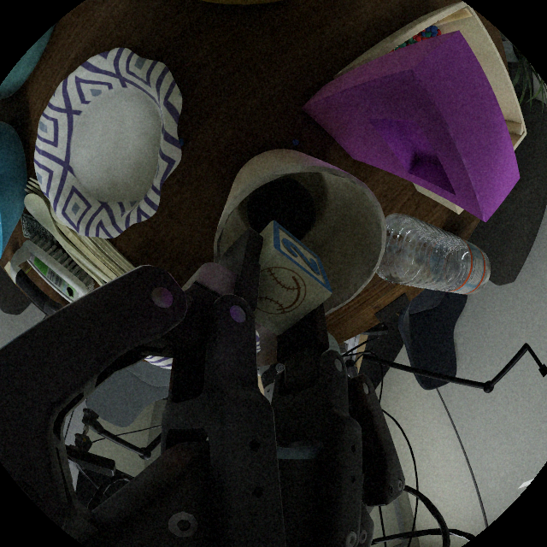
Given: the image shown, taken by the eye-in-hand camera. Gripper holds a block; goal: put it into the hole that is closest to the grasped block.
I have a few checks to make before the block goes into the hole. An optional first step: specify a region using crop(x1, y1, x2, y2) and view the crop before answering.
crop(180, 30, 520, 370)
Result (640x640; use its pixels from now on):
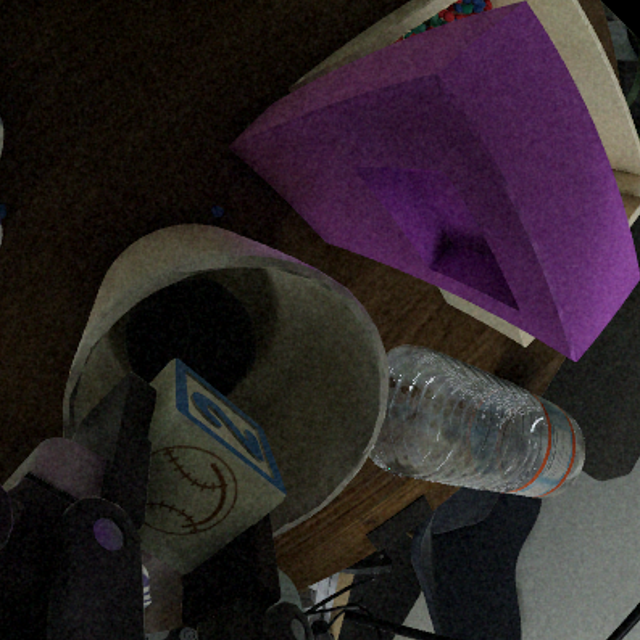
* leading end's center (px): (228, 420)
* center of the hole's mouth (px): (435, 230)
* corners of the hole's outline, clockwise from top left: (351, 167), (442, 168), (520, 311), (430, 270)
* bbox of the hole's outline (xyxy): [351, 167, 520, 311]
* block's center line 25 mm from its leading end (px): (154, 493)
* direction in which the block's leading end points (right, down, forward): [0.64, -0.65, -0.40]
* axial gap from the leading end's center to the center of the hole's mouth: 63.1 mm
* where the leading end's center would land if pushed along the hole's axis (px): (434, 212)
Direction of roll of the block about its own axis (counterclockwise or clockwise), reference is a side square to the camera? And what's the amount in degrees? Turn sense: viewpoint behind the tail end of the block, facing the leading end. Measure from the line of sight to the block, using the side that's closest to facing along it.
clockwise, 22°
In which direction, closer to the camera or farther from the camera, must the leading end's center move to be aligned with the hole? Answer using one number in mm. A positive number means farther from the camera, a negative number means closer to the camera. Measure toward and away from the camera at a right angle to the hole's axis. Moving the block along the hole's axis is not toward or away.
6.9
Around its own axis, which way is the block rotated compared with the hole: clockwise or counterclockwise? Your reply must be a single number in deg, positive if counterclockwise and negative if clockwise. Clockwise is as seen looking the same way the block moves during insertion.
7
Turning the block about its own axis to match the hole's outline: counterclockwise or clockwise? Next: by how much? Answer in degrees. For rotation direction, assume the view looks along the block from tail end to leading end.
clockwise, 7°
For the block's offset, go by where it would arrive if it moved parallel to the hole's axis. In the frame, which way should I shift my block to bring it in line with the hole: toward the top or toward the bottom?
bottom
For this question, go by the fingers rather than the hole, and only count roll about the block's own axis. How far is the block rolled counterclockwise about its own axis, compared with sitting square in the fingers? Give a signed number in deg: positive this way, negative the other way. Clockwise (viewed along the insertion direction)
7
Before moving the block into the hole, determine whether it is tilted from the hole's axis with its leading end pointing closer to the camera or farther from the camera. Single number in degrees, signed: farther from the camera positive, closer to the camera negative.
-1
